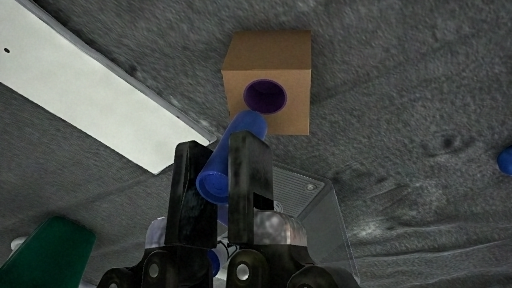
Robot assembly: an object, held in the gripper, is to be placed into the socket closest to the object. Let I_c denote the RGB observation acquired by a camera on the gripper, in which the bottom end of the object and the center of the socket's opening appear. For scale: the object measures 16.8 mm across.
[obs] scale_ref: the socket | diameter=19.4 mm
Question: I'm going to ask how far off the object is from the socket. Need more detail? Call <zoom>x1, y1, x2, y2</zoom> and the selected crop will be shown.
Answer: <zoom>170, 70, 370, 270</zoom>
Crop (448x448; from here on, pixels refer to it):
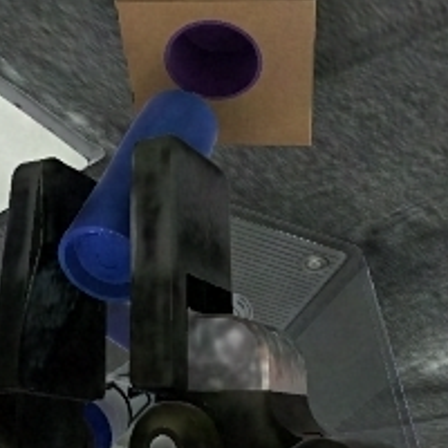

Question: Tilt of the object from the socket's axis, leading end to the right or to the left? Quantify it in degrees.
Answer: 9 degrees right

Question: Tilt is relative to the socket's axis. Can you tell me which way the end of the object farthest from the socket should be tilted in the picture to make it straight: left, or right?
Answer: Right

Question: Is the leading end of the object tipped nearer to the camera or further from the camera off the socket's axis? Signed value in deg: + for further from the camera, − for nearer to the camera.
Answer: 9

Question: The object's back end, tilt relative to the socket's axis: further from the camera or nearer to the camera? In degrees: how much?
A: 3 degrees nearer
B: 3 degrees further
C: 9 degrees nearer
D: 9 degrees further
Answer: C

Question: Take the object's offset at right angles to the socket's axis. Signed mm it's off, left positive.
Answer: 4.6 mm

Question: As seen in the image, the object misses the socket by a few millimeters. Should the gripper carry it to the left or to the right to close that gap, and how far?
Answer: To the right, 4.6 mm

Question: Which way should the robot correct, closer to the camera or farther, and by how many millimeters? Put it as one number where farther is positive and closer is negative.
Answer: -6.9 mm

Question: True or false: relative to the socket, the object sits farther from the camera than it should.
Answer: True
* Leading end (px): (179, 125)
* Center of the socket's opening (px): (213, 62)
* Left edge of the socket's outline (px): (168, 53)
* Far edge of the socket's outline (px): (206, 96)
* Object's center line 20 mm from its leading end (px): (150, 179)
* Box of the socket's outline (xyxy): [168, 23, 258, 96]
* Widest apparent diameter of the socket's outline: 90 px
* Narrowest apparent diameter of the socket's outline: 72 px
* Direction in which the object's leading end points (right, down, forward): [0.26, -0.55, 0.80]

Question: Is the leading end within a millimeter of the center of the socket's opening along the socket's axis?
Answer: No
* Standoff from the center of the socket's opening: 14.1 mm
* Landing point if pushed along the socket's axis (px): (188, 82)
